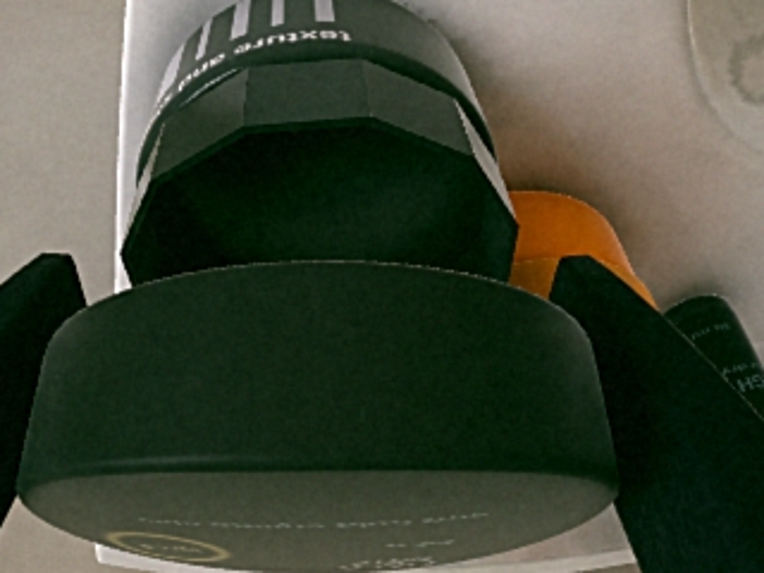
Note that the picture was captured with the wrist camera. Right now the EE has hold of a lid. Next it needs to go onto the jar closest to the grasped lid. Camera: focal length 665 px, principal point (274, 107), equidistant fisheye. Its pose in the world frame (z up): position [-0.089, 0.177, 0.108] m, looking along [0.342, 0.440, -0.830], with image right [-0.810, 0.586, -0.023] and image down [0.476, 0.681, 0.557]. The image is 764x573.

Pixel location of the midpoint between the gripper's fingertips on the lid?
(319, 312)
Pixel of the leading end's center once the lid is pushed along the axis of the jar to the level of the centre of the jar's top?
(315, 268)
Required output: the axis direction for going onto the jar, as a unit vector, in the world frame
[0.00, 0.00, -1.00]
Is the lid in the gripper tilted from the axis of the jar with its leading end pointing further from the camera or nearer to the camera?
nearer
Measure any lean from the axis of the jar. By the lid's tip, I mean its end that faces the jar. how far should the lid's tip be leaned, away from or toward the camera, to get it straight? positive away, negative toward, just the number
+9°
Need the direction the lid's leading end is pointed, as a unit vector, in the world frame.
[-0.10, -0.12, -0.99]
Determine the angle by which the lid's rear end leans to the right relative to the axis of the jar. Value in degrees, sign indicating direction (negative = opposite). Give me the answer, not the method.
-1
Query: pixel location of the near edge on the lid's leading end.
(311, 254)
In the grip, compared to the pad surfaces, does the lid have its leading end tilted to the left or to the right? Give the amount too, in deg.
0 degrees
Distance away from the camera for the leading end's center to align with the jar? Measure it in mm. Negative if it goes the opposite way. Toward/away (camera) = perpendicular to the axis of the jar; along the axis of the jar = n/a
3.2
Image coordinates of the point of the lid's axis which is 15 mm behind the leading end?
(317, 509)
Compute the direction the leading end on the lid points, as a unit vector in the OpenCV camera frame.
[0.03, -0.68, 0.73]
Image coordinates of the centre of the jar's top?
(320, 281)
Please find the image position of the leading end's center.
(318, 403)
